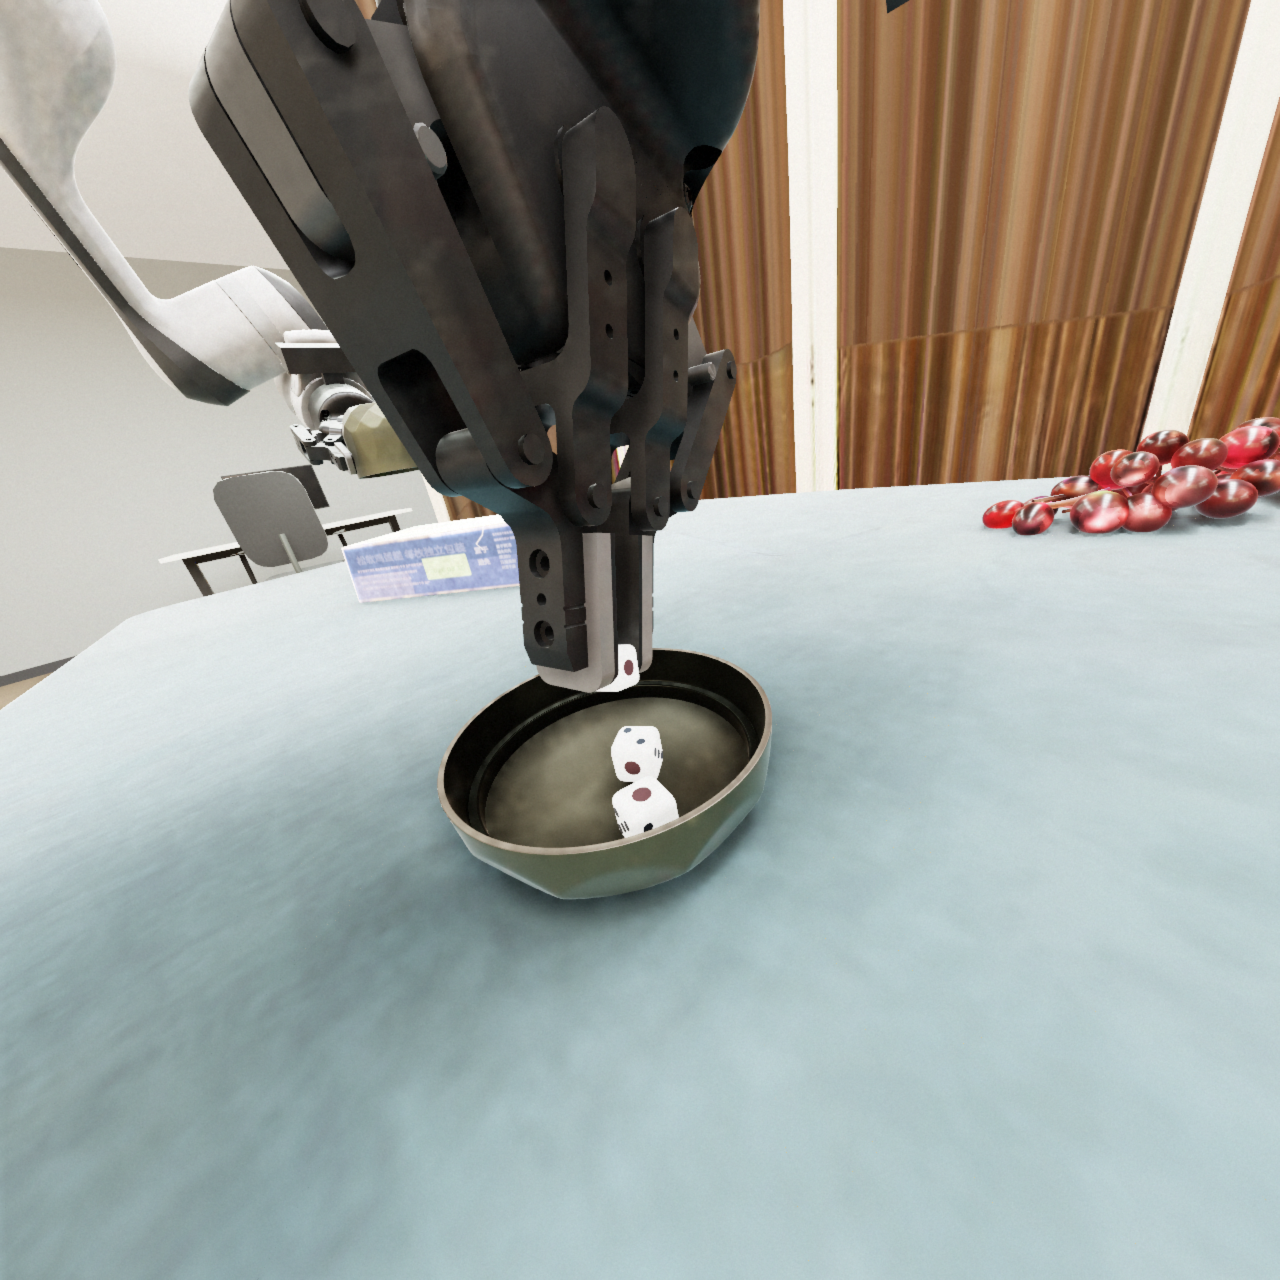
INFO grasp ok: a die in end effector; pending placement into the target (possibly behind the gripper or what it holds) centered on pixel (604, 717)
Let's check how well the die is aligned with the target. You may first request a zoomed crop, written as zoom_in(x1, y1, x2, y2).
zoom_in(270, 490, 920, 1140)
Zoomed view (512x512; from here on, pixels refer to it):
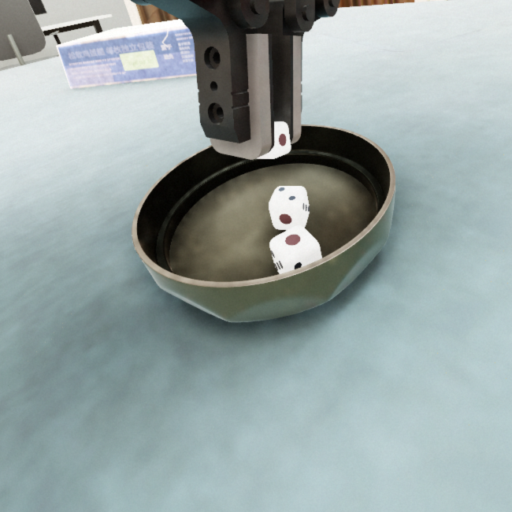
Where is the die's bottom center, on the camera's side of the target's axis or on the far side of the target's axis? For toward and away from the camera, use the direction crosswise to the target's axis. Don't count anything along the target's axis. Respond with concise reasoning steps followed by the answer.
Bottom at (271, 156), target at (263, 179)
Gap along the axis ≈ 5.1 mm
Pushed straight in, it lands at (274, 169)
Its miss has a component of 7.4 px away from the camera
Scale that way ≈ 1.55 px/mm
Offset = 7.4 / 1.55 = 4.8 mm
Final answer: Far side
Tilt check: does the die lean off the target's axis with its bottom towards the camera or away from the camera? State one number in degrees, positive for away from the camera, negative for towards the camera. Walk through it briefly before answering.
Bottom at (271, 156)
10 mm back along its center line: (267, 126)
If it were straight, that would be at (265, 129)
The difference has a component of 3.3 px away from the camera
At about 1.21 px/mm, that's 3.3 / 1.21 = 2.7 mm
Its back end leans asin(2.7 / 10) = 16° that way, so its bottom points towards the camera
Final answer: -16
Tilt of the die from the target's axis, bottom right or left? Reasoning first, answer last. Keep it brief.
Bottom at (271, 156)
10 mm back along its center line: (267, 126)
If it were straight, that would be at (265, 129)
The difference has a component of 2.7 px right
At about 3.06 px/mm, that's 2.7 / 3.06 = 0.9 mm
Its back end leans asin(0.9 / 10) = 5° that way, so its bottom points left
Final answer: Left
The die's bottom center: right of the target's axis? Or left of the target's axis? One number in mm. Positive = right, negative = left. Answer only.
4.4
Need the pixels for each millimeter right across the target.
3.1
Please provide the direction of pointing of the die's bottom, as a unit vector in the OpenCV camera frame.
[0.13, 0.99, 0.11]
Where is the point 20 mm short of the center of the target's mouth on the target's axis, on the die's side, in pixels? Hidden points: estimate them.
(249, 124)
